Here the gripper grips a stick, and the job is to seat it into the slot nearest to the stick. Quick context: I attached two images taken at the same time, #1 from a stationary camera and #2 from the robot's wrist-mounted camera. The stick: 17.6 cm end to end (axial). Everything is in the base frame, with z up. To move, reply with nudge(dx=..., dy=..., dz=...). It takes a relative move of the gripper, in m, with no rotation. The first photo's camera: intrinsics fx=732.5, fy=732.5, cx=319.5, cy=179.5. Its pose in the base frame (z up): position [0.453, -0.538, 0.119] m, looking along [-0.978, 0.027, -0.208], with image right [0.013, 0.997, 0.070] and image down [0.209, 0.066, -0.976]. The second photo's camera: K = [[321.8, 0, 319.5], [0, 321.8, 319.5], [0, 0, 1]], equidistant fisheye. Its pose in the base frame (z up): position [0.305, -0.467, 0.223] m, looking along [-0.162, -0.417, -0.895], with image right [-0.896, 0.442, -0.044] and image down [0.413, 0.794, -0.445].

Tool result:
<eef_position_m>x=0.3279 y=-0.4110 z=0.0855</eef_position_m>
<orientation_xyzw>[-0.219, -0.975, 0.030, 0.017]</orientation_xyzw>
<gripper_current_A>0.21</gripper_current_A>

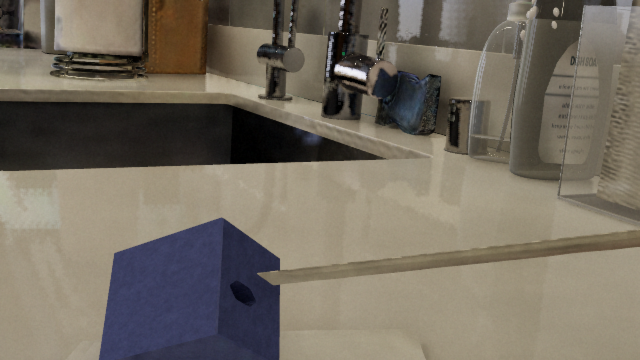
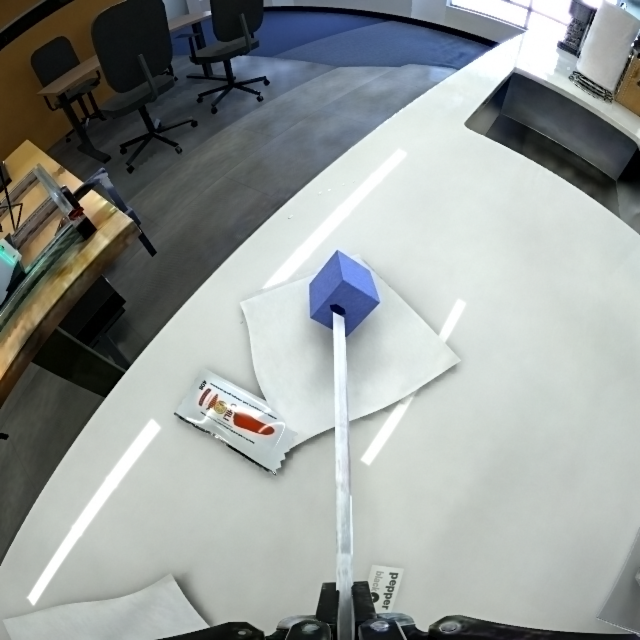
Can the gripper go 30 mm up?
nudge(dx=0.0000, dy=0.0000, dz=0.0300)

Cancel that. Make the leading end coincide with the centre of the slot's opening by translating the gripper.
nudge(dx=-0.0028, dy=-0.0060, dz=-0.0056)
